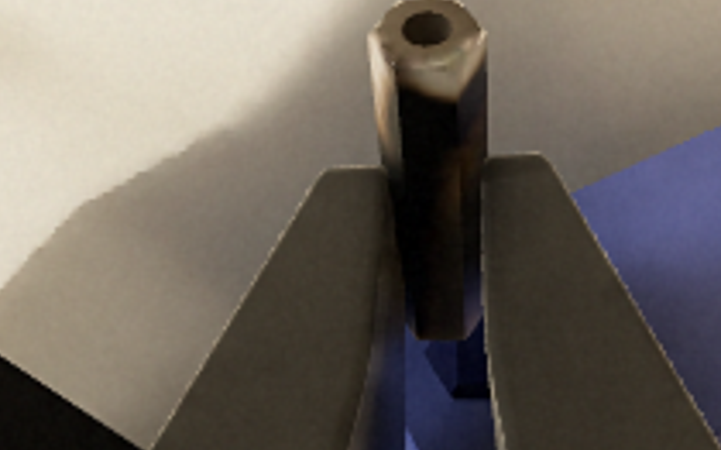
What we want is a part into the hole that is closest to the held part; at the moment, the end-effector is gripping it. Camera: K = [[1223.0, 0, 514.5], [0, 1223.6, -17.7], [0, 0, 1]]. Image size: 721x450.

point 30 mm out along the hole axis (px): (484, 33)
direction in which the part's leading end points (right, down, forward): [-0.01, 0.75, 0.66]
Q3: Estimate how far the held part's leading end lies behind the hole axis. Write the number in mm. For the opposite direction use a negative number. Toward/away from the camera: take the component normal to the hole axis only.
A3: 1.7
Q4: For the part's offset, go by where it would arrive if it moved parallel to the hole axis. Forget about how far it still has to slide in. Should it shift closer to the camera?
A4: Yes
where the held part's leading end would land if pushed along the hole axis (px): (443, 330)
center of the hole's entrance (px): (484, 351)
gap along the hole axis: 2.7 mm
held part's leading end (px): (442, 307)
